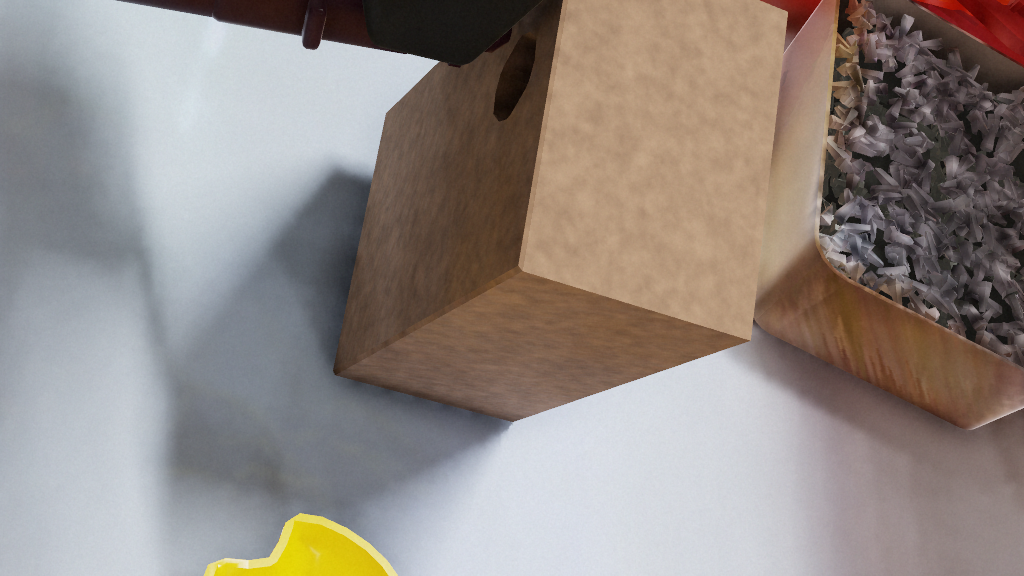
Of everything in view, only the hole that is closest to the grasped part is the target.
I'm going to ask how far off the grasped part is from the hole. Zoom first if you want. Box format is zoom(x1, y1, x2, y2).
zoom(290, 0, 680, 390)
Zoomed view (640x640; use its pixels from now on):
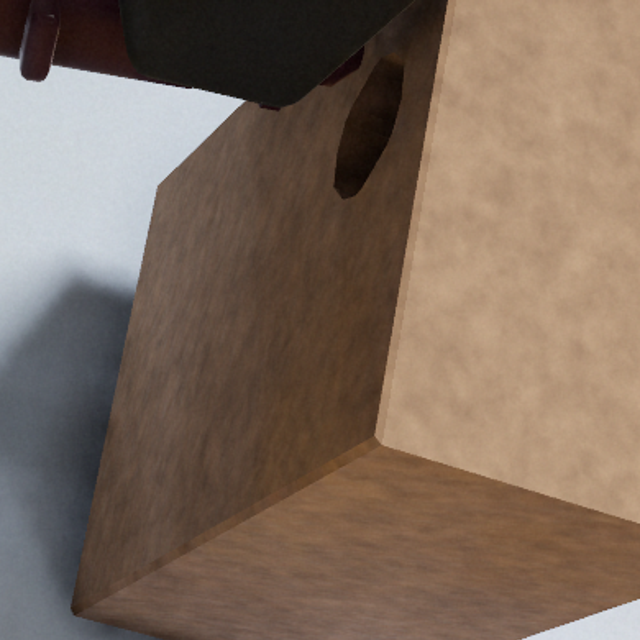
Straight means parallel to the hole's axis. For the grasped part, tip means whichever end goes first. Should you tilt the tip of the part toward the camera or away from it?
away
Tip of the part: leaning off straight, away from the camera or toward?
Toward
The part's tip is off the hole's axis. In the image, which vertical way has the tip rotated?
Up
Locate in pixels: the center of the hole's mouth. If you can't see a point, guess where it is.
(368, 126)
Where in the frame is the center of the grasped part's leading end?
(360, 55)
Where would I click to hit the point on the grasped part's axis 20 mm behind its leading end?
(124, 13)
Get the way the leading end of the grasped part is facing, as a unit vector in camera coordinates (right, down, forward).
[0.96, 0.13, 0.26]
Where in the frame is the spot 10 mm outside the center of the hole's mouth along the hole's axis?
(259, 87)
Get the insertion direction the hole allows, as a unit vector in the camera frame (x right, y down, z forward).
[0.90, 0.27, 0.35]
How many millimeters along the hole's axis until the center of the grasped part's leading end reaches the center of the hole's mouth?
2.5 mm
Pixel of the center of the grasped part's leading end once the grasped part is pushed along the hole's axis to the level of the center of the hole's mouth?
(387, 65)
